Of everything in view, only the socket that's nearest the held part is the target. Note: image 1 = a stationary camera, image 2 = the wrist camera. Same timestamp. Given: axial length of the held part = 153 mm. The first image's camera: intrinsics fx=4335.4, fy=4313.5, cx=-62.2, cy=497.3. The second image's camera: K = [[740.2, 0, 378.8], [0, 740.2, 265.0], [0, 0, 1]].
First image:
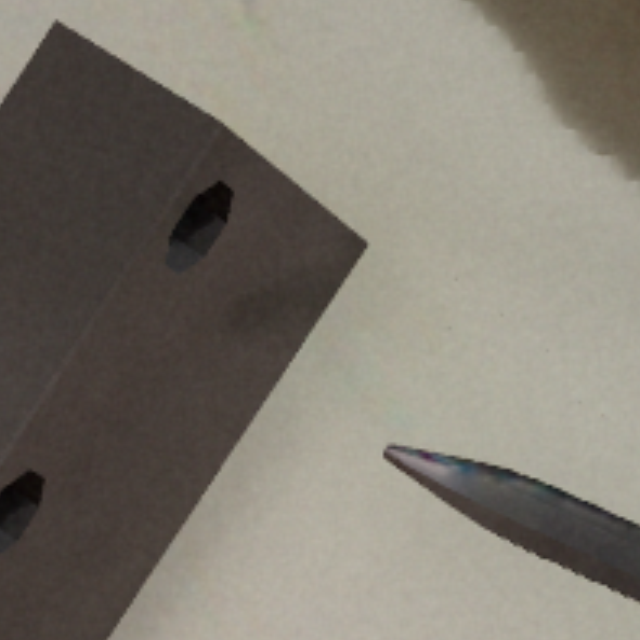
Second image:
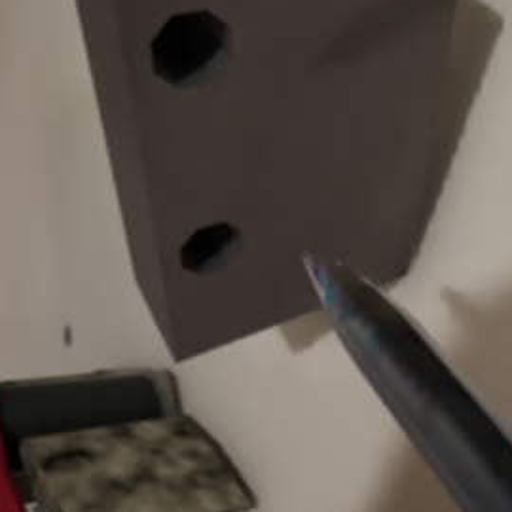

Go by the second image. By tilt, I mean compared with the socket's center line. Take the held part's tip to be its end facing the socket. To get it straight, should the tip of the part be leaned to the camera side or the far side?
Lean it 7° to the camera side.
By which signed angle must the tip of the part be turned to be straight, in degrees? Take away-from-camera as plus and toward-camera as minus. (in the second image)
-7°
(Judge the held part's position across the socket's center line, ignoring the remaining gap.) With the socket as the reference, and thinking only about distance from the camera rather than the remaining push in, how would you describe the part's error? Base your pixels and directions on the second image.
Further from the camera than the target
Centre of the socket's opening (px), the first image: (199, 227)
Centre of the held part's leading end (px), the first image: (384, 450)
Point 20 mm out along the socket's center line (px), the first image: (344, 319)
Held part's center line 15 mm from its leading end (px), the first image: (509, 505)
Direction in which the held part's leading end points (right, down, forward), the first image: [-0.82, -0.39, 0.42]
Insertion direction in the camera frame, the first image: [-0.74, -0.52, 0.42]
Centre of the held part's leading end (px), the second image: (307, 251)
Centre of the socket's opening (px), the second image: (193, 50)
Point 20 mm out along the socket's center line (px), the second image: (255, 135)
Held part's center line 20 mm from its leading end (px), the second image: (398, 357)
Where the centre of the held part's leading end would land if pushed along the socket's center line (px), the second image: (206, 108)
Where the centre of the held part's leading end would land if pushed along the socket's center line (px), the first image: (155, 302)
